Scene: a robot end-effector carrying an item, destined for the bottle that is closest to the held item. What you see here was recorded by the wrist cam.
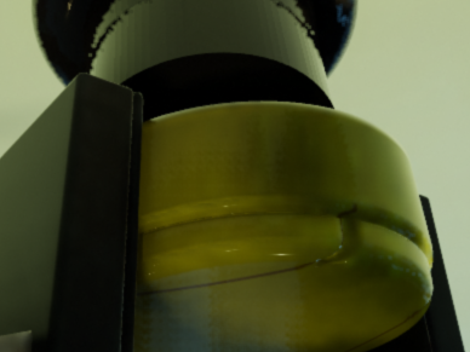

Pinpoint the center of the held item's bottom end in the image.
[247, 194]
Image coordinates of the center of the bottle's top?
[214, 151]
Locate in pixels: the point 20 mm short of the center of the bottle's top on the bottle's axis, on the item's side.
[225, 286]
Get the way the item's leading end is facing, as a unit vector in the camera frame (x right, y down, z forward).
[-0.11, -0.78, 0.61]
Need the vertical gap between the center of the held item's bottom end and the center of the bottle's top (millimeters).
8.3 mm
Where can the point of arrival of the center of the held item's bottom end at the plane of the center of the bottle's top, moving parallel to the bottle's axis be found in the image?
[241, 144]
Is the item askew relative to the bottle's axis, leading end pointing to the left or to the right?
right
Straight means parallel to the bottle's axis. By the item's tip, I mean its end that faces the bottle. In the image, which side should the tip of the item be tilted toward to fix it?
Left
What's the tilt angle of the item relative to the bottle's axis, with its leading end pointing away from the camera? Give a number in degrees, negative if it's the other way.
-13
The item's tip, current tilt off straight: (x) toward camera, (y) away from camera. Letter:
x
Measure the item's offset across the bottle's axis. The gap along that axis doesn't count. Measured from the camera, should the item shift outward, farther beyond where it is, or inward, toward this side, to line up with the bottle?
Outward
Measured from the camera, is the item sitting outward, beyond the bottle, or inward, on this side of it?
Inward
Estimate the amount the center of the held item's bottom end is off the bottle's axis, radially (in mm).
3.6 mm
